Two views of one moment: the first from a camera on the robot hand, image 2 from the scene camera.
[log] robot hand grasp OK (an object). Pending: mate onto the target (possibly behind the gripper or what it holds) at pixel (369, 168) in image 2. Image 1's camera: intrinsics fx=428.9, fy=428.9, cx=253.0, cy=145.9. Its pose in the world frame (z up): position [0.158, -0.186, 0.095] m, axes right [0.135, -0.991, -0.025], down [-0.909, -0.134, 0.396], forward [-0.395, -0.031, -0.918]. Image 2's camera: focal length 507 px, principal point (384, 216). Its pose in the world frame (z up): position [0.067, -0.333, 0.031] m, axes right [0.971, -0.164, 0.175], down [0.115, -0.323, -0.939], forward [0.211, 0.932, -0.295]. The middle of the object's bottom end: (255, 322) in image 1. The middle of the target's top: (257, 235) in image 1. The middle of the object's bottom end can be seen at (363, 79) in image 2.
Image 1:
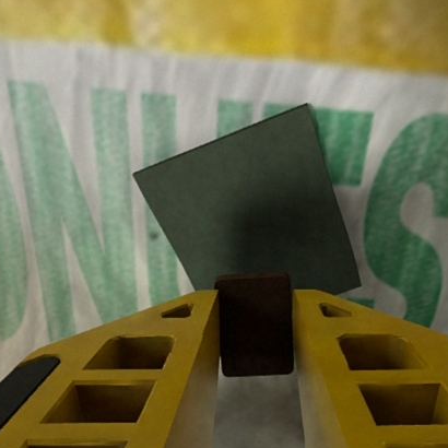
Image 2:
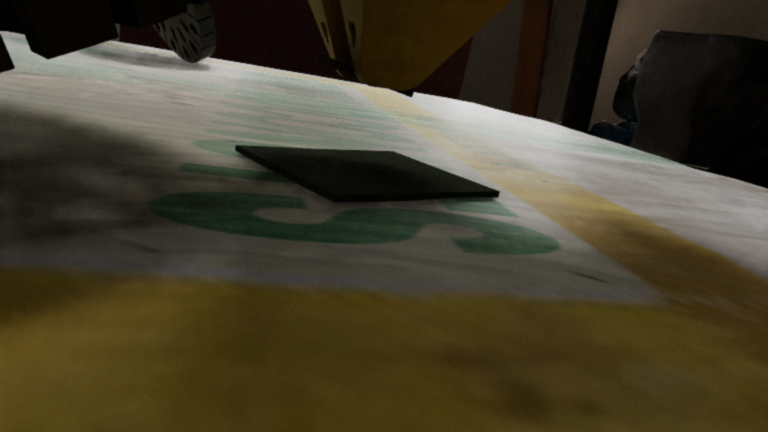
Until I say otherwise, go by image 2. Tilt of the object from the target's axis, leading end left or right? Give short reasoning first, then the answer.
Leading end at (363, 79)
10 mm back along its center line: (376, 41)
If it were straight, that would be at (370, 40)
The difference has a component of 6.8 px right
At about 3.84 px/mm, that's 6.8 / 3.84 = 1.8 mm
Its back end leans asin(1.8 / 10) = 10° that way, so its leading end points left
Final answer: left
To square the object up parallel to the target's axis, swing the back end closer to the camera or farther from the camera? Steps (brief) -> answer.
If it were straight, the object would be seen about 87° from end-on
It's seen about 89° from end-on
Its back end leans 89 - 87 = 2° farther from the camera, so its leading end points closer to the camera
Final answer: closer
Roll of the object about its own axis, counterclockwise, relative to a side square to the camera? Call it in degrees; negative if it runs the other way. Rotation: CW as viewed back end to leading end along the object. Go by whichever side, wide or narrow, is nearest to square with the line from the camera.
19
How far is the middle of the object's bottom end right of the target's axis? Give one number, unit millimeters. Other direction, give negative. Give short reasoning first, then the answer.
Leading end at (363, 79), target at (369, 168)
Gap along the axis ≈ 24.1 mm
Pushed straight on, it lands at (349, 166)
Its miss has a component of 19.7 px left
Scale that way ≈ 3.54 px/mm
Offset = 19.7 / 3.54 = 5.6 mm
Final answer: -5.6
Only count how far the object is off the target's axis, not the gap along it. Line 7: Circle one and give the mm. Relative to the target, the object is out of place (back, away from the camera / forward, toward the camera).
Forward, toward the camera, 1.7 mm
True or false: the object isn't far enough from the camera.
True
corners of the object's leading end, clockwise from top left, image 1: (214, 274), (289, 271), (293, 368), (222, 371)
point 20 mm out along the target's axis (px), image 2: (381, 97)
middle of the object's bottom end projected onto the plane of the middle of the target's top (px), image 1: (257, 253)
